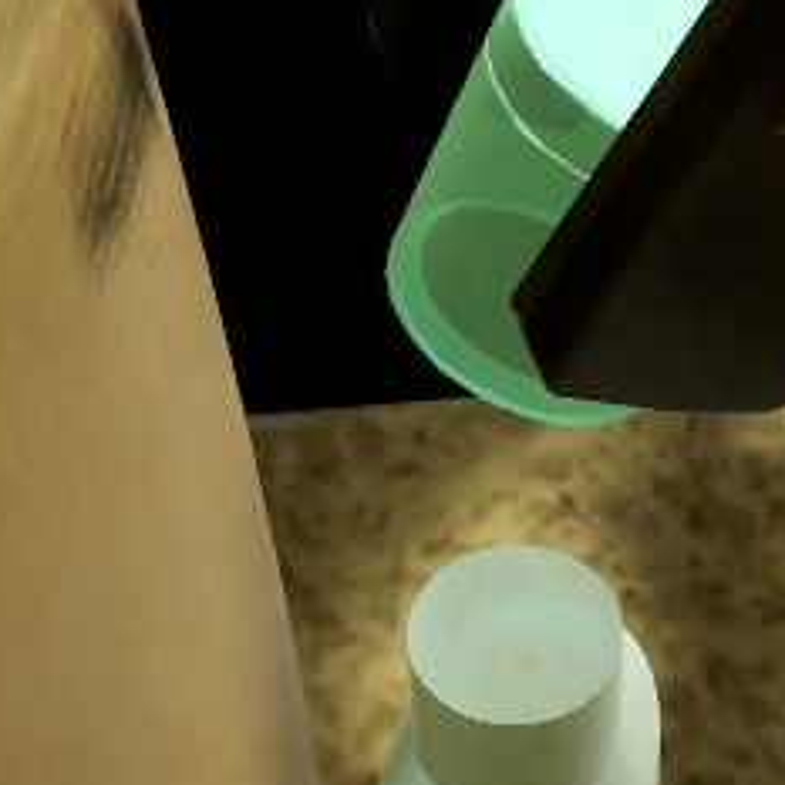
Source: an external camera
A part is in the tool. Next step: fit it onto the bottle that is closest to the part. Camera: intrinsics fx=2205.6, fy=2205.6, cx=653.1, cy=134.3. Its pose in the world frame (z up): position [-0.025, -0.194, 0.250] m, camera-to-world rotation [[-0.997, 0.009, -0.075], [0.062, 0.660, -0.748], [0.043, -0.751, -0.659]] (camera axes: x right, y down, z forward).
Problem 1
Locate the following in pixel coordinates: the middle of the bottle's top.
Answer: (516, 631)
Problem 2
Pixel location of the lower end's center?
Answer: (531, 310)
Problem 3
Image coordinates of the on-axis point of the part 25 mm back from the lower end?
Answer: (668, 50)
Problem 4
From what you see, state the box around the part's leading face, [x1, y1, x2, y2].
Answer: [384, 201, 672, 429]
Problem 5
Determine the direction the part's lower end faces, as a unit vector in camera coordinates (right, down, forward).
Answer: [-0.39, 0.73, 0.56]
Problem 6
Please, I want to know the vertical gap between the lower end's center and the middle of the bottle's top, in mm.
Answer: 33 mm
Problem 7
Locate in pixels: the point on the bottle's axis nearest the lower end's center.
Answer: (517, 353)
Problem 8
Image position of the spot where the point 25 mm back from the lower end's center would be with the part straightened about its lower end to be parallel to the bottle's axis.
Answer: (534, 41)
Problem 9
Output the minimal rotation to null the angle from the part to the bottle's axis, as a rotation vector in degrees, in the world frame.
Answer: [-2, 21, 0]
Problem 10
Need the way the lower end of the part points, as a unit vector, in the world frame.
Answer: [0.36, 0.04, -0.93]
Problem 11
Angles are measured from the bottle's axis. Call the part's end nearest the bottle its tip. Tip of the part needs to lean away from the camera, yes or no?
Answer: Yes
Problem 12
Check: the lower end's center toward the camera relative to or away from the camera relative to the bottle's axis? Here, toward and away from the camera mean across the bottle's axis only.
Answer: Away
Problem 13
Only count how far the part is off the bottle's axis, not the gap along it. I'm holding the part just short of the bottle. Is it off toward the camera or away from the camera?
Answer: It's off away from the camera.
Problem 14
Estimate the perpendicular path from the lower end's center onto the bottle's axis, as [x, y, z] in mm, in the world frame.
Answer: [1.1, 4.3, 0.0]
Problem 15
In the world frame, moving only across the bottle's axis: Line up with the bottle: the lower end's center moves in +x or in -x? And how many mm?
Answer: +x, 1 mm
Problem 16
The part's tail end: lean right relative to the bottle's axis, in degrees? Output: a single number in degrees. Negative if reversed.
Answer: 20.8
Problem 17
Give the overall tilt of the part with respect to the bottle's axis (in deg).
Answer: 21.0 degrees
